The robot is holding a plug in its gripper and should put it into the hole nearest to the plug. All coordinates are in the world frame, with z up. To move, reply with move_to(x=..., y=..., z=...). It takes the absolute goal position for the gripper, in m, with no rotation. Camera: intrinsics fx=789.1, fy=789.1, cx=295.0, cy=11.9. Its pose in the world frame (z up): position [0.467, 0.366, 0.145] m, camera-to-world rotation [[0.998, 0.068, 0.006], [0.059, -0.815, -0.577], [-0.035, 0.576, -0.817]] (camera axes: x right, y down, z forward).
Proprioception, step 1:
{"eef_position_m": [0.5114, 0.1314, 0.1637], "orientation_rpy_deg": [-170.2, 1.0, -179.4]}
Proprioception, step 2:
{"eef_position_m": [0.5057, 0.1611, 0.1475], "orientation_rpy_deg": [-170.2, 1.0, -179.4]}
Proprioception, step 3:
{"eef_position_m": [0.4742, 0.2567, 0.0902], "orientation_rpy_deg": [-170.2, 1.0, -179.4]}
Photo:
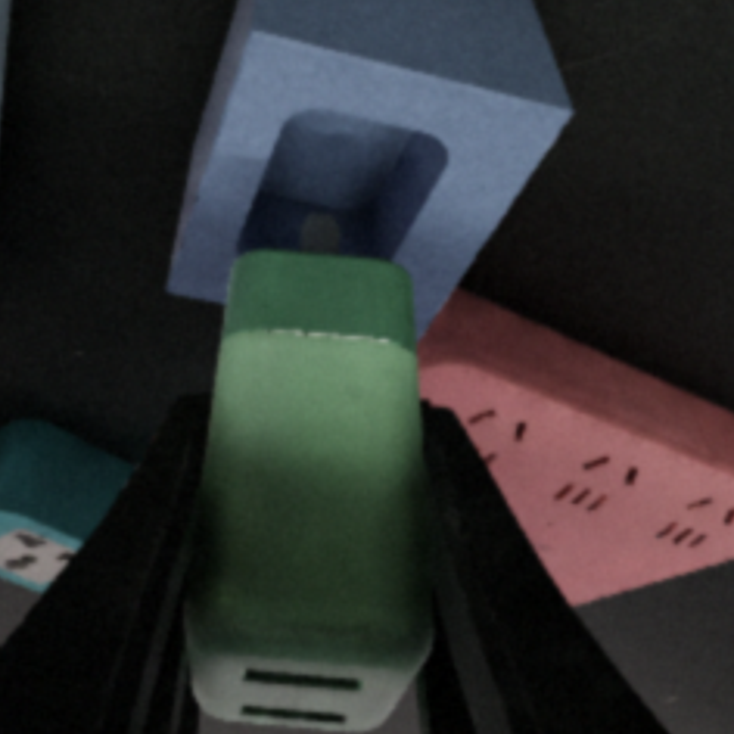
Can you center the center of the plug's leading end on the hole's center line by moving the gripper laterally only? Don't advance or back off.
move_to(x=0.4779, y=0.2519, z=0.0902)
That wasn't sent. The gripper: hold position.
move_to(x=0.4742, y=0.2567, z=0.0902)
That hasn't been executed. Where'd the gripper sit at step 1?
[0.5114, 0.1314, 0.1637]
